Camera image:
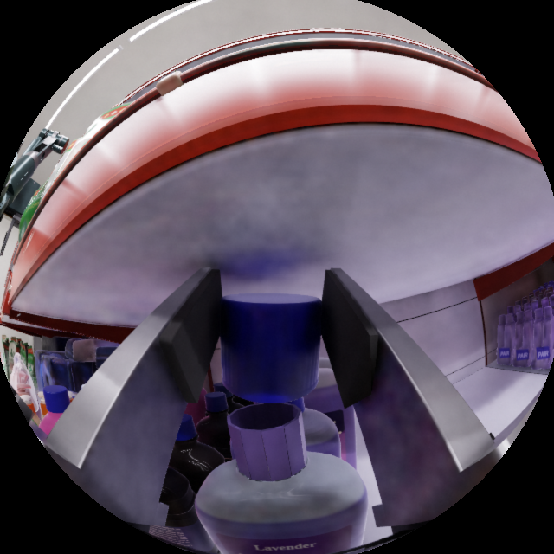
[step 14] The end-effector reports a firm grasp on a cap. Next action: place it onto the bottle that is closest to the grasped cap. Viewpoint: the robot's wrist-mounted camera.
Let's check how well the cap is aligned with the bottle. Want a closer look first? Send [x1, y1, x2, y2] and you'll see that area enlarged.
[180, 280, 400, 500]
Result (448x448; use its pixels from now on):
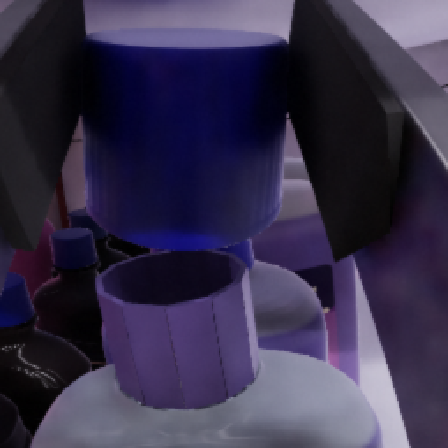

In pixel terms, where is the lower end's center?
(183, 196)

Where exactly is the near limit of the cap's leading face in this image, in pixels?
(191, 252)

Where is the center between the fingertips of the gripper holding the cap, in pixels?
(185, 35)

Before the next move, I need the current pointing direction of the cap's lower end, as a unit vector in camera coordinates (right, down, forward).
[-0.02, 1.00, 0.00]

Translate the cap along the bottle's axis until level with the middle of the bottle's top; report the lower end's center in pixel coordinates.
(195, 278)

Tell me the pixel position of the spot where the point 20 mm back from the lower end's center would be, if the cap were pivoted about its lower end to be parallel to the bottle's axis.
(170, 100)

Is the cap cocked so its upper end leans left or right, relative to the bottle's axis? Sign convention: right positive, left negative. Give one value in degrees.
7

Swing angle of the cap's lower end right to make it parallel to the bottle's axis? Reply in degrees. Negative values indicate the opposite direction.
7

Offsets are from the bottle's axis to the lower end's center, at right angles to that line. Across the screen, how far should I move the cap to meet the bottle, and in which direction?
5 mm to the left

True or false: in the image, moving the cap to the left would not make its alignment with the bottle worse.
True

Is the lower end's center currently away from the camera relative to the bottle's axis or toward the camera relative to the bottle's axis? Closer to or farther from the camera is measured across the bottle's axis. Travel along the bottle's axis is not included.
toward

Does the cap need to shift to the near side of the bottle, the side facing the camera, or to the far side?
far

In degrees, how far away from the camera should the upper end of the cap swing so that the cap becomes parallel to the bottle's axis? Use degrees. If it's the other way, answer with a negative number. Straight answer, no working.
16
